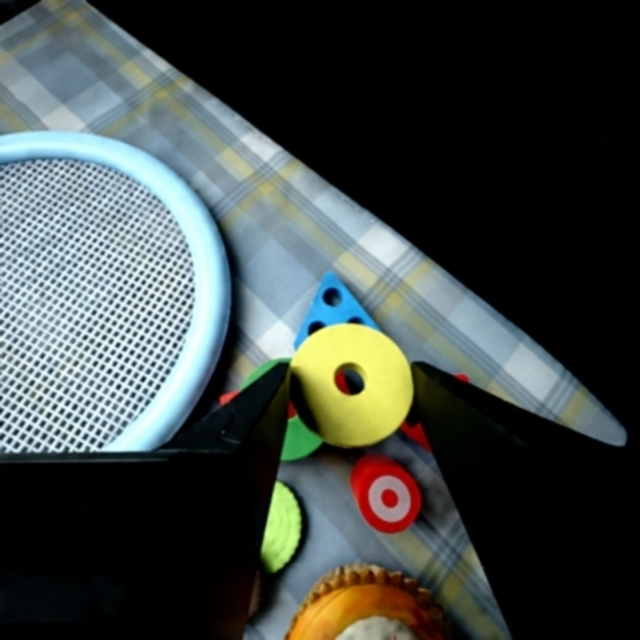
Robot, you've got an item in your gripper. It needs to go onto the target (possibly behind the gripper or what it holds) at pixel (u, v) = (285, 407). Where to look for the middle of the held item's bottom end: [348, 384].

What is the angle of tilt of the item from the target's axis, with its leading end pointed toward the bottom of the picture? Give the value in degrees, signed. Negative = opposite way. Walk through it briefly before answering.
Leading end at [348, 384]
10 mm back along its center line: [351, 376]
If it were straight, that would be at [352, 383]
The difference has a component of 7.2 px toward the top of the picture
At about 2.96 px/mm, that's 7.2 / 2.96 = 2.4 mm
Its tail end leans asin(2.4 / 10) = 14° that way, so its leading end points toward the bottom of the picture
Final answer: +14
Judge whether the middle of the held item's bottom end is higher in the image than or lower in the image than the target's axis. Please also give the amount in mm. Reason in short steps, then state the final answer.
Leading end at [348, 384], target at [285, 407]
Gap along the axis ≈ 24.3 mm
Pushed straight on, it lands at [342, 387]
Its miss has a component of 19.8 px toward the top of the picture
Scale that way ≈ 2.31 px/mm
Offset = 19.8 / 2.31 = 8.6 mm
Final answer: 8.6 mm higher
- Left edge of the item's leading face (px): [289, 384]
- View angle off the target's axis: 5°
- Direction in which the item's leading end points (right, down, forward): [-0.02, 0.48, 0.88]
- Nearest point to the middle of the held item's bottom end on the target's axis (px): [280, 408]
